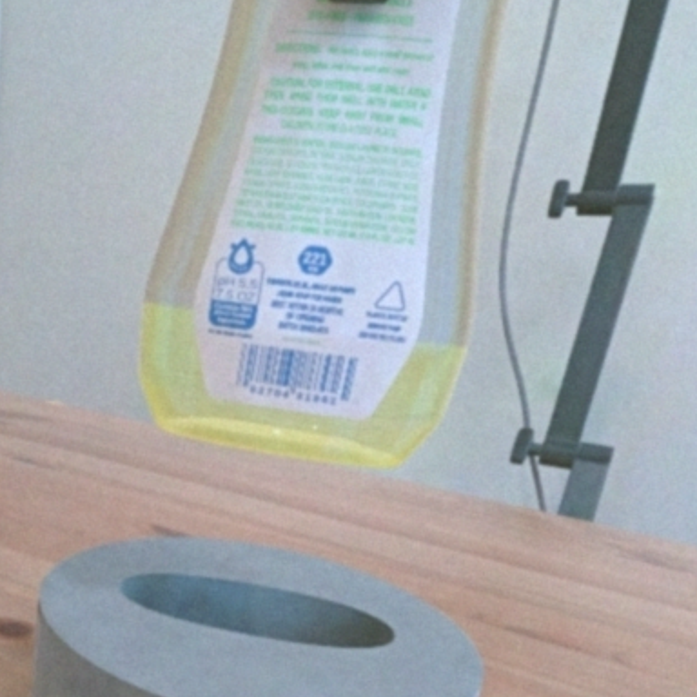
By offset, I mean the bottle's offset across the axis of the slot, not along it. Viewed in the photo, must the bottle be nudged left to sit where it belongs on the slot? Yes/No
No
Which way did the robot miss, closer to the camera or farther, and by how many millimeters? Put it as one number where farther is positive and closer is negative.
-6.3 mm
